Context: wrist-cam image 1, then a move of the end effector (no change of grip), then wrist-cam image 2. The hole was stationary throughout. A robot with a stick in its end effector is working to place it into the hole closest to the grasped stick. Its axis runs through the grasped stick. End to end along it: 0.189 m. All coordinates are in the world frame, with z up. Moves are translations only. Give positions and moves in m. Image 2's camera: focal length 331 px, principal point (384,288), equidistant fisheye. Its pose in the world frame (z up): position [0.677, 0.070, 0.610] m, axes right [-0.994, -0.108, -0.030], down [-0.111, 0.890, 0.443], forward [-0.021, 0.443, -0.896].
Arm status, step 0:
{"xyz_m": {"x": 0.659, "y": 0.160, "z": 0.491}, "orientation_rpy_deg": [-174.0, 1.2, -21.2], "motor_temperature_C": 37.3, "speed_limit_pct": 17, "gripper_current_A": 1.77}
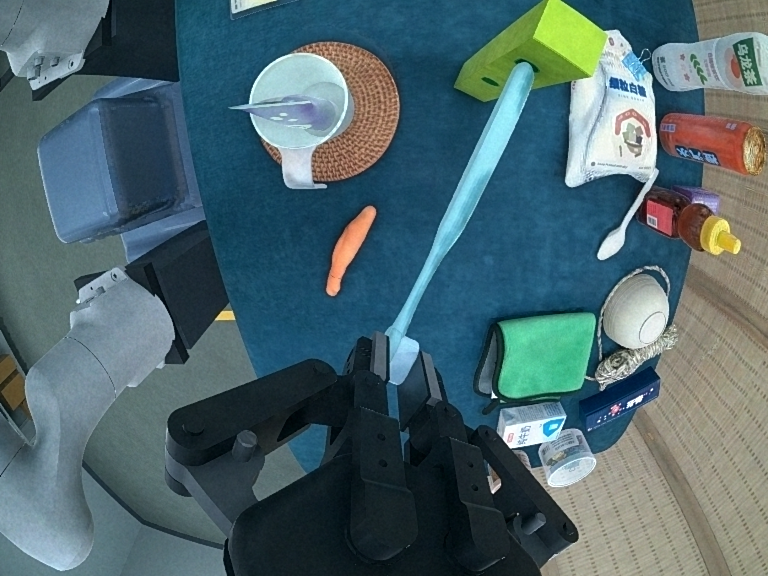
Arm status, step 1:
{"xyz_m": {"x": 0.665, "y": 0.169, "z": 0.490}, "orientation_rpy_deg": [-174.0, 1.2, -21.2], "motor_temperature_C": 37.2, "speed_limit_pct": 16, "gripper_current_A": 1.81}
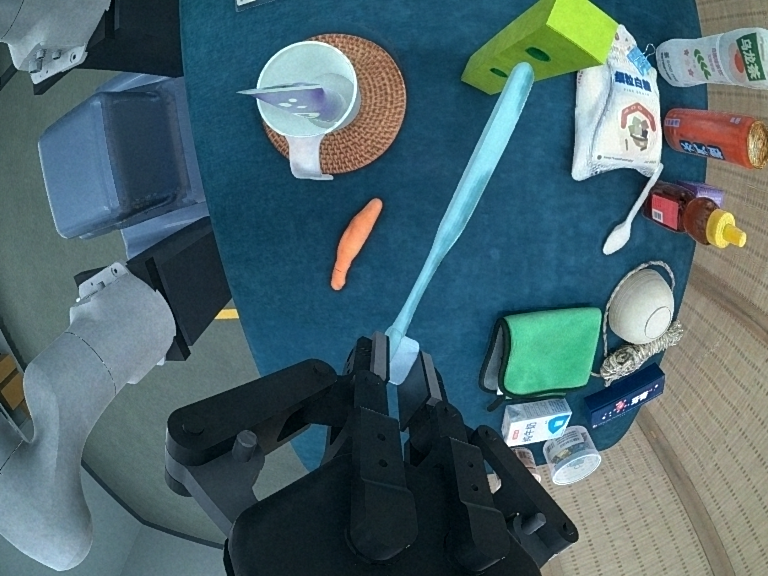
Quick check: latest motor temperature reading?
37.2 C
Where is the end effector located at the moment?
{"x": 0.665, "y": 0.169, "z": 0.490}
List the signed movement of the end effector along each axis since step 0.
{"x": 0.006, "y": 0.009, "z": -0.001}
